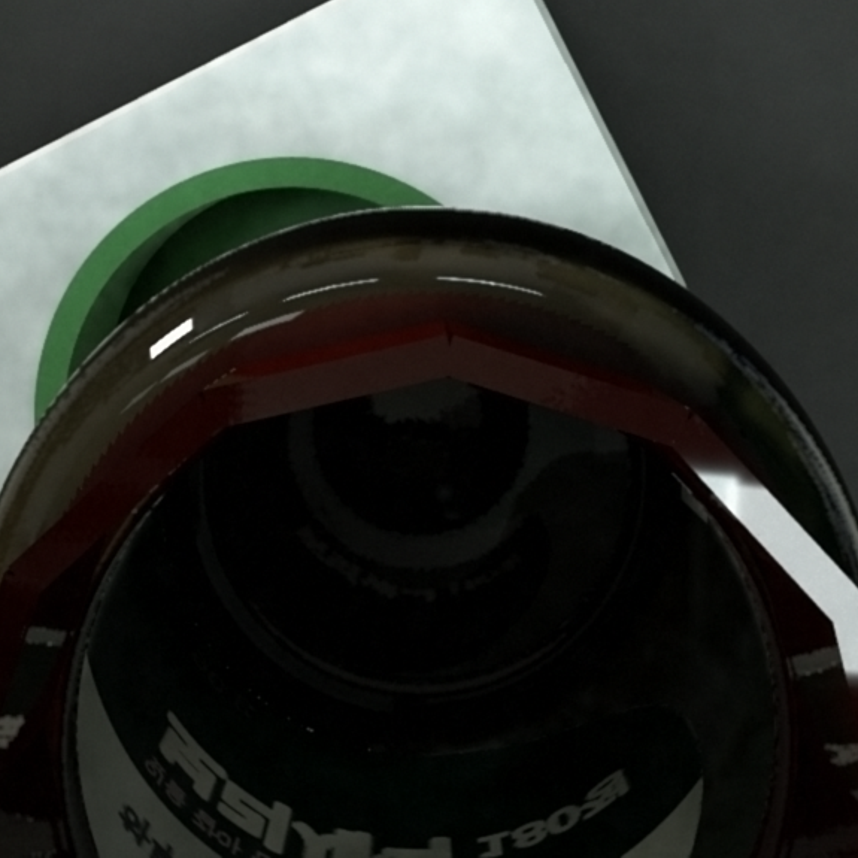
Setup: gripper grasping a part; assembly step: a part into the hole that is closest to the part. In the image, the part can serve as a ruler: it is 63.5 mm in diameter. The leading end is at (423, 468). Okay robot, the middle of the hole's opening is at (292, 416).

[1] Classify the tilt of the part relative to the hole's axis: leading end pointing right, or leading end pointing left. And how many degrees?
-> Left, 2°
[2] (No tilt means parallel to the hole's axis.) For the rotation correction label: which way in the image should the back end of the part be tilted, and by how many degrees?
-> Left, 2°
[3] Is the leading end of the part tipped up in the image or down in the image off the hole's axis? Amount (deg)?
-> Down, 6°
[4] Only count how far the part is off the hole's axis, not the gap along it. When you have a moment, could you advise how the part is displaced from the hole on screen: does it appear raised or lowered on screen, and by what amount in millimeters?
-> Lowered, 3.4 mm
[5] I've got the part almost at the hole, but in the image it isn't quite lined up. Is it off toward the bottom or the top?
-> bottom
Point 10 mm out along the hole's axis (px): (282, 433)
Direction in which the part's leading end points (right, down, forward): [-0.02, 0.08, 1.00]
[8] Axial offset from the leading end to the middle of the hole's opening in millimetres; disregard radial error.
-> Hard to tell from nearly end-on: probably 1 to 22 mm. A look from the side would help.
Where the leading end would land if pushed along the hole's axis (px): (427, 441)
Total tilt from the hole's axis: 6°
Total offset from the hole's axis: 19.3 mm
